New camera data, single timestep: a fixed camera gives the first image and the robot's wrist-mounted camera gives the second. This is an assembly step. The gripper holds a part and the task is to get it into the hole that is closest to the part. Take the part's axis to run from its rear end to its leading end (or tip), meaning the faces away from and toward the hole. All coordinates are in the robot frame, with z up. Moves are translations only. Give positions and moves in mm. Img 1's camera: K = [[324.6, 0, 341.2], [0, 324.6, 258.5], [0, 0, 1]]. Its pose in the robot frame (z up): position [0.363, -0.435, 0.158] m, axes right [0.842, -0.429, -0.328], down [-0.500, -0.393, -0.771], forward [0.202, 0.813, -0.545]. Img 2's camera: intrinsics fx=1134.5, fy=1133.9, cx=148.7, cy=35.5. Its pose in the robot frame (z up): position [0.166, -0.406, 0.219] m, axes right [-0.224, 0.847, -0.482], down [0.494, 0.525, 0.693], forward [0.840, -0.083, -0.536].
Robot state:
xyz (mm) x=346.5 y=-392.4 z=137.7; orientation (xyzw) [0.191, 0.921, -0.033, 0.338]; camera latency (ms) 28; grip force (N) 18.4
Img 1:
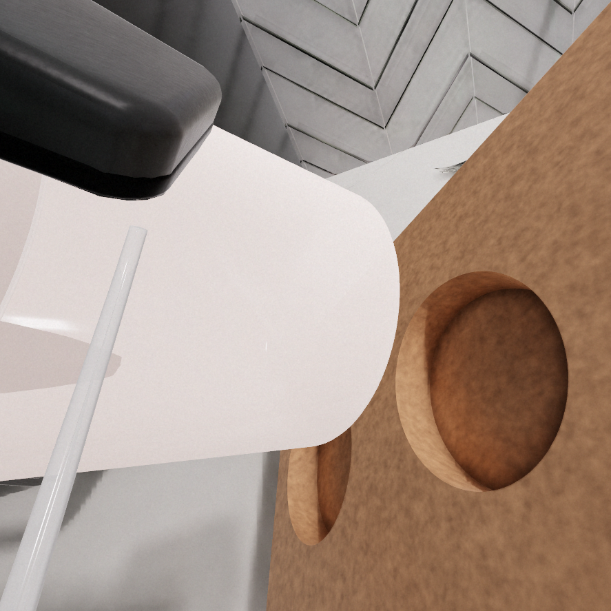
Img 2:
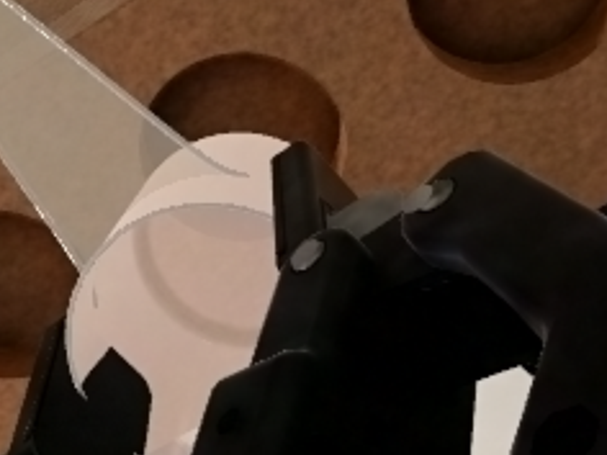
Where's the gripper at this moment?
x=346.5 y=-392.4 z=137.7

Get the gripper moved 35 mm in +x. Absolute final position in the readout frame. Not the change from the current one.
x=381.5 y=-392.4 z=137.7
